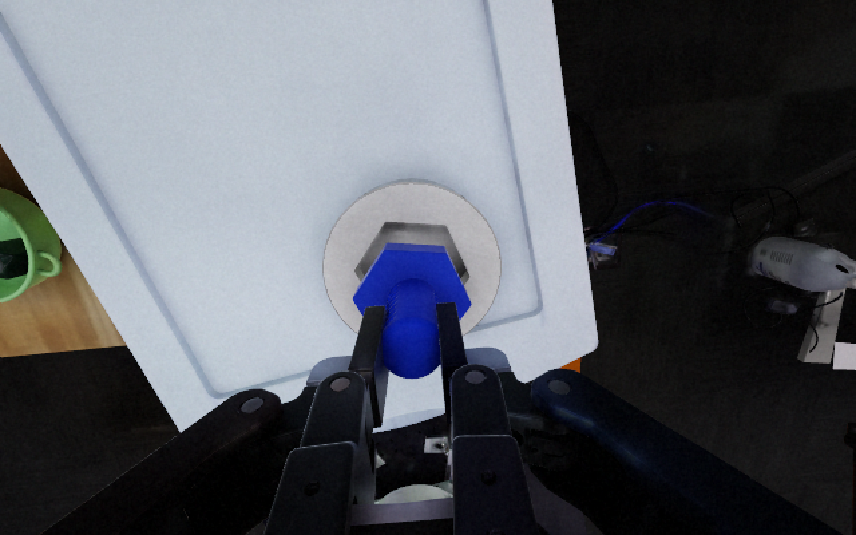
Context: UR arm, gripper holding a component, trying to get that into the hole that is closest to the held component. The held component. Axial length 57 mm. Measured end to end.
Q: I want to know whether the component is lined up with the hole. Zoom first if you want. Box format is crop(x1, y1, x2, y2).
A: crop(300, 160, 550, 410)
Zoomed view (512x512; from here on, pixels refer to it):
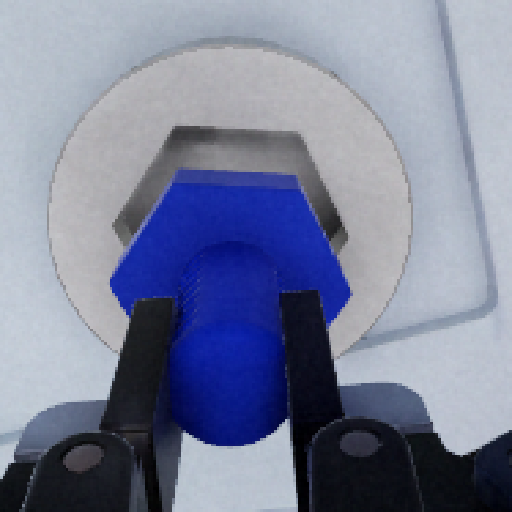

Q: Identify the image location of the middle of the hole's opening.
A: [231, 231]

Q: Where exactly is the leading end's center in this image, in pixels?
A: [231, 266]

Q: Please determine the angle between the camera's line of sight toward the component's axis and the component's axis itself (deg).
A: 21°

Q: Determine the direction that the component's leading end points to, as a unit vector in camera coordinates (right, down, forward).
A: [-0.04, -0.30, 0.95]

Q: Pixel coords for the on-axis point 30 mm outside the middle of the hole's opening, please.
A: [231, 279]

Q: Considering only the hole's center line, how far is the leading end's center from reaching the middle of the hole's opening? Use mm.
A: 11.3 mm

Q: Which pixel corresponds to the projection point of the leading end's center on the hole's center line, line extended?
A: [231, 247]

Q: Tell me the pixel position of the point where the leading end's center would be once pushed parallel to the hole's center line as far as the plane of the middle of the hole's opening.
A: [231, 249]

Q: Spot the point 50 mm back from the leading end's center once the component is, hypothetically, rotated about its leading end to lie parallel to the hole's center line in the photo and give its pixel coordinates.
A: [231, 379]

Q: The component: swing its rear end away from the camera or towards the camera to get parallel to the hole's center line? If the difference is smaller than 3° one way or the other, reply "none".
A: none

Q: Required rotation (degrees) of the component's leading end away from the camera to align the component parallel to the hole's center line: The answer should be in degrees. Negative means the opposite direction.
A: -1

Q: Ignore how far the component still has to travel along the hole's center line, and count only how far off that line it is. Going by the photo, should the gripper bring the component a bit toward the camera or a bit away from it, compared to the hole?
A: A bit toward the camera, 4.5 mm.

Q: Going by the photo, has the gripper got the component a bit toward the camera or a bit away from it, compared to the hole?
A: A bit away from the camera, 4.5 mm.
